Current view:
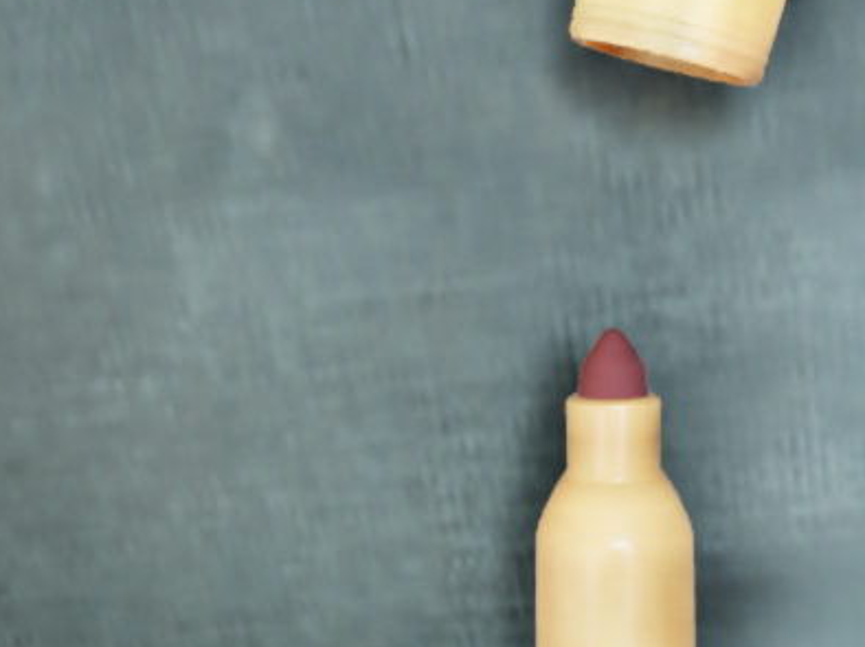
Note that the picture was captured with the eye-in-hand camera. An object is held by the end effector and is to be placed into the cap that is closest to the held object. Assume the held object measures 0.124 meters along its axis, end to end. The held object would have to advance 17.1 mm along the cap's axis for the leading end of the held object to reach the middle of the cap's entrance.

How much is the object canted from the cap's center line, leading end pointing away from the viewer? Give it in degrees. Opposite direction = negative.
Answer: 5

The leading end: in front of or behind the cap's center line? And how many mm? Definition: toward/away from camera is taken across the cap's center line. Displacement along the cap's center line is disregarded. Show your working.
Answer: Leading end at [612, 327], cap at [664, 62]
Gap along the axis ≈ 17.1 mm
Pushed straight in, it lands at [679, 60]
Its miss has a component of 5.6 px toward the viewer
Scale that way ≈ 1.19 px/mm
Offset = 5.6 / 1.19 = 4.7 mm
=> 4.7 mm in front

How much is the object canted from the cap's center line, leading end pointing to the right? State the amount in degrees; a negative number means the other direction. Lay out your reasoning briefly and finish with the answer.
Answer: Leading end at [612, 327]
20 mm back along its center line: [615, 611]
If it were straight, that would be at [546, 594]
The difference has a component of 69.8 px to the right
At about 13.97 px/mm, that's 69.8 / 13.97 = 5.0 mm
Its rear end leans asin(5.0 / 20) = 14° that way, so its leading end points to the left
=> -14

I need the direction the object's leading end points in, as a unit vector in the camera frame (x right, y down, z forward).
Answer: [-0.01, -0.98, -0.22]
